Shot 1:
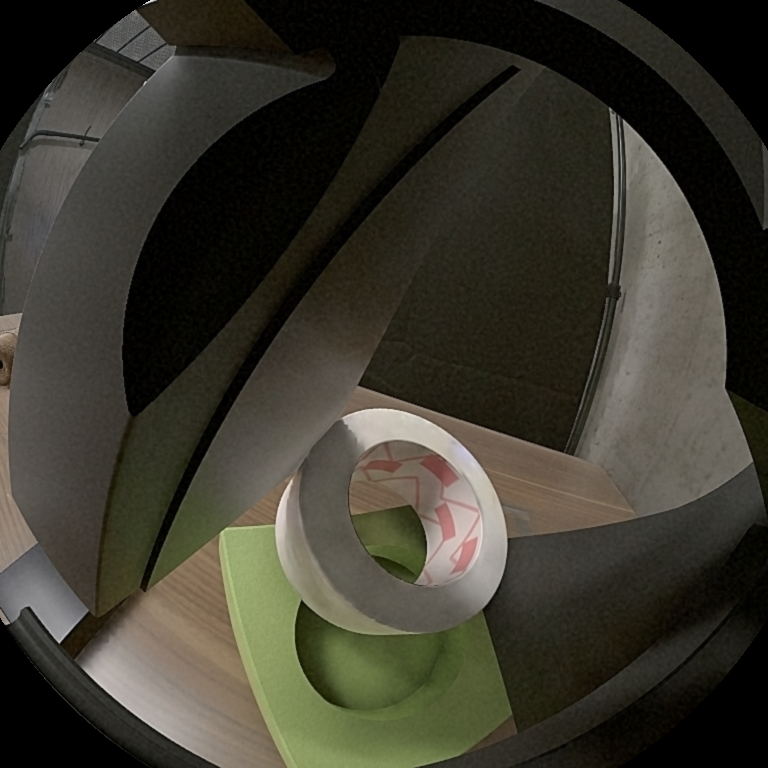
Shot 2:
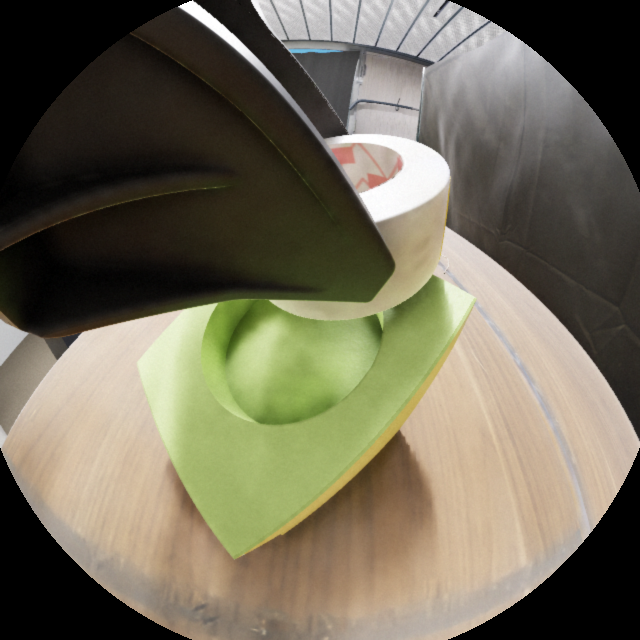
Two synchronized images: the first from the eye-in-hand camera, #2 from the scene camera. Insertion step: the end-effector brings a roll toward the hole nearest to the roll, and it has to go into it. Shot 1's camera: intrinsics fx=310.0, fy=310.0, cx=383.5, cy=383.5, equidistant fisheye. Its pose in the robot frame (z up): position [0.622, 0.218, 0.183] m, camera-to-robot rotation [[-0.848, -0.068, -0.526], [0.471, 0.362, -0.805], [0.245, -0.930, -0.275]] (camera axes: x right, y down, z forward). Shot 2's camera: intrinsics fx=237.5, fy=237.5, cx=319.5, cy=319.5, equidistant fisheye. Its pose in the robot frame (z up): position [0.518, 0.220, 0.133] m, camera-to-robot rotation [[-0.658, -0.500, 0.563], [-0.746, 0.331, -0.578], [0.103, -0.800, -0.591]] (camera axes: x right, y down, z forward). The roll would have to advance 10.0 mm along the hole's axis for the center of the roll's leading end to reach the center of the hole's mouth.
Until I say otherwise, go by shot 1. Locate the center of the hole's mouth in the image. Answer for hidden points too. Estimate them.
(393, 632)
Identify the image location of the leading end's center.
(375, 536)
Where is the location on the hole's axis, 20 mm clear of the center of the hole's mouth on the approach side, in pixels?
(427, 630)
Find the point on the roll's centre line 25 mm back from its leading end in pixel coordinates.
(417, 511)
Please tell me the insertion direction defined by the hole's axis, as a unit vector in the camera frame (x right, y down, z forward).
[-0.47, 0.64, 0.61]
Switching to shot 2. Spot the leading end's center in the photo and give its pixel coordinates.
(343, 239)
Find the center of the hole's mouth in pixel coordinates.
(280, 323)
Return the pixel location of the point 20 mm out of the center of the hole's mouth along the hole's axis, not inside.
(253, 285)
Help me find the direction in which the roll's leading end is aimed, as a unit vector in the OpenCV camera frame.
[0.24, 0.52, 0.82]
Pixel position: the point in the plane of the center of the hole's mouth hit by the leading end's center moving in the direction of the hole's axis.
(348, 259)
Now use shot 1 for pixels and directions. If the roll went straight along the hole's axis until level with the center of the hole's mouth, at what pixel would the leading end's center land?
(362, 543)
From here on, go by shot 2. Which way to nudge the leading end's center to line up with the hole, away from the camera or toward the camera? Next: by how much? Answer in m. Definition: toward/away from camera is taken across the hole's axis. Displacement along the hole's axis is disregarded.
Toward, 0.0157 m
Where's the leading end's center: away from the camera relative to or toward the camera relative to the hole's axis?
Away
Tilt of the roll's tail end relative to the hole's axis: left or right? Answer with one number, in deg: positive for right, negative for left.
0
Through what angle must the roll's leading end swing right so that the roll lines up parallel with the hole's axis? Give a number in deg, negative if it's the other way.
0
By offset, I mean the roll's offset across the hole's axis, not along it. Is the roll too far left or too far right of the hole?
right
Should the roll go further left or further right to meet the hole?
left
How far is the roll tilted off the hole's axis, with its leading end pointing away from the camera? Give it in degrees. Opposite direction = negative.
+1
